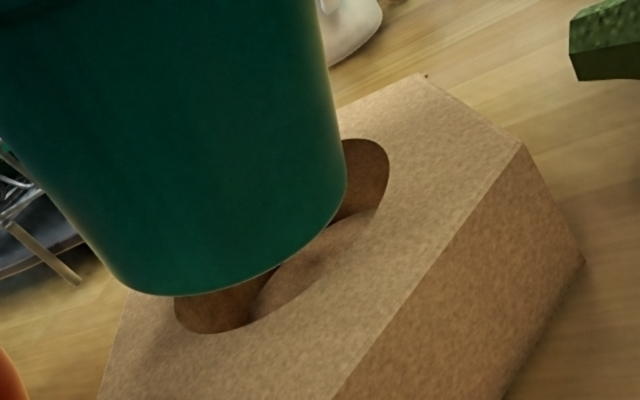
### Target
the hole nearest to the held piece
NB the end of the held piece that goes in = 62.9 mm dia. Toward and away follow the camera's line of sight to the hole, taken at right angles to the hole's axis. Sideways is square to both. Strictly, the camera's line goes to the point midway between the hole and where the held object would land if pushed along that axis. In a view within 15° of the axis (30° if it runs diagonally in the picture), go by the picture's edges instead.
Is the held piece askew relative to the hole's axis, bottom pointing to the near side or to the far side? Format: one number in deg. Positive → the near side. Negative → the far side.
-10.3
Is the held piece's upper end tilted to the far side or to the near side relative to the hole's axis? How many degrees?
near side, 10.3°
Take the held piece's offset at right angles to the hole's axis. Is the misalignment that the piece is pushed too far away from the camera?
No
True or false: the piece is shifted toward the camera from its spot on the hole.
True
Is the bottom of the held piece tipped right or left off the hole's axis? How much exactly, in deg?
left, 15.6°
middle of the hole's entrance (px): (275, 224)
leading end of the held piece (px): (231, 214)
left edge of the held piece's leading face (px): (117, 273)
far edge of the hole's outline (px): (244, 193)
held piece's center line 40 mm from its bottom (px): (159, 55)
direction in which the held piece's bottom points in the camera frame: [0.27, 0.80, 0.53]
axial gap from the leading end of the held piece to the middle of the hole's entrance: 10.5 mm
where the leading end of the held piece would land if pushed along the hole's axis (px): (257, 243)
